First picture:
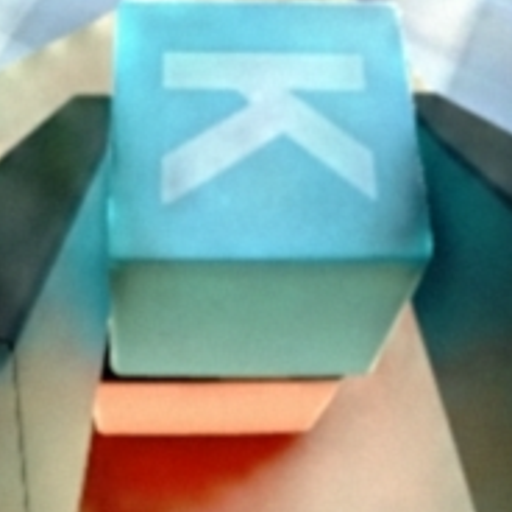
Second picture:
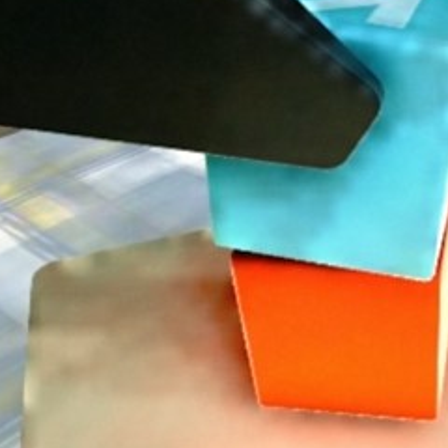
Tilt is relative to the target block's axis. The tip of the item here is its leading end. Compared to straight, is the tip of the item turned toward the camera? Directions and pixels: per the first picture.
Yes

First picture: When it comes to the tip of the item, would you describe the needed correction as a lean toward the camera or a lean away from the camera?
Away

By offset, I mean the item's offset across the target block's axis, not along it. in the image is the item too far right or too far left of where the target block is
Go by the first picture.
too far right

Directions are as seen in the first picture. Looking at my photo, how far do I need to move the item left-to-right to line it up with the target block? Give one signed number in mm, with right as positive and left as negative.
-2.9 mm

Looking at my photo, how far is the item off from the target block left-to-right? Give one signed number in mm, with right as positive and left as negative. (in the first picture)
+2.9 mm

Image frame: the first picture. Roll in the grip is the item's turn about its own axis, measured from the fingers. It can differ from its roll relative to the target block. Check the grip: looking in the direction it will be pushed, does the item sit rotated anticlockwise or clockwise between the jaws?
It sits rotated clockwise between the jaws.
